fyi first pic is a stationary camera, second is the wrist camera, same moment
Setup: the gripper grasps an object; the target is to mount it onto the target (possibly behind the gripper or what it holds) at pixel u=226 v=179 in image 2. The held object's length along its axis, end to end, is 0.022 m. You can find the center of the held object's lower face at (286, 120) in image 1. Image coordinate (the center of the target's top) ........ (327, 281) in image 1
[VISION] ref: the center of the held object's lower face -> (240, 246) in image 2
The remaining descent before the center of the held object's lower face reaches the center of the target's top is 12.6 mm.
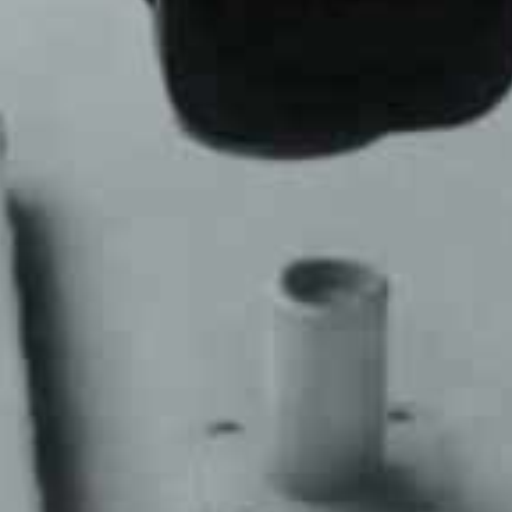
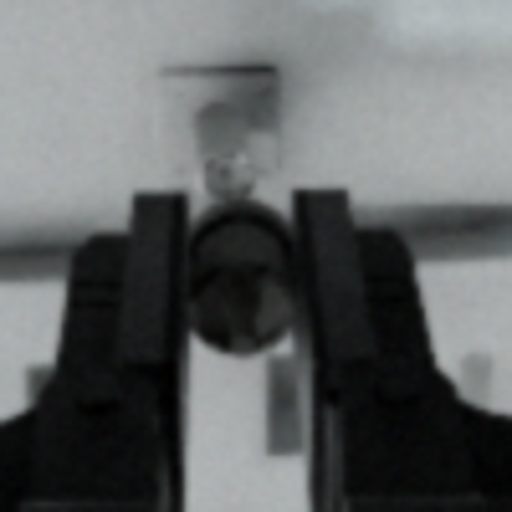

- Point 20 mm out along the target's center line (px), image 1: (332, 9)
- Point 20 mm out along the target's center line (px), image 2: (239, 257)
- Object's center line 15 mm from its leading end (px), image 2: (241, 311)
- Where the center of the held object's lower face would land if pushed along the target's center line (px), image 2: (232, 198)
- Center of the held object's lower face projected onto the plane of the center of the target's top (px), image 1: (284, 289)
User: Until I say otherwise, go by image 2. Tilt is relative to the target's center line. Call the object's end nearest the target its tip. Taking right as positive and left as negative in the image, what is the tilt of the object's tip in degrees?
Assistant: 4°
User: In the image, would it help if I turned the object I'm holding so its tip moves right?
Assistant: No
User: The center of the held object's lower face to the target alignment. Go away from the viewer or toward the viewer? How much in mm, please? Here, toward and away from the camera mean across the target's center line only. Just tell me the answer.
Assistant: 3.1 mm toward
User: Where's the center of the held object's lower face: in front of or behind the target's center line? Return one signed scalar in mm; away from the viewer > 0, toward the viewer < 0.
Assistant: 3.1
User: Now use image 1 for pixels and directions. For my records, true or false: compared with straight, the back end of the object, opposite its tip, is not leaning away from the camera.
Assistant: False
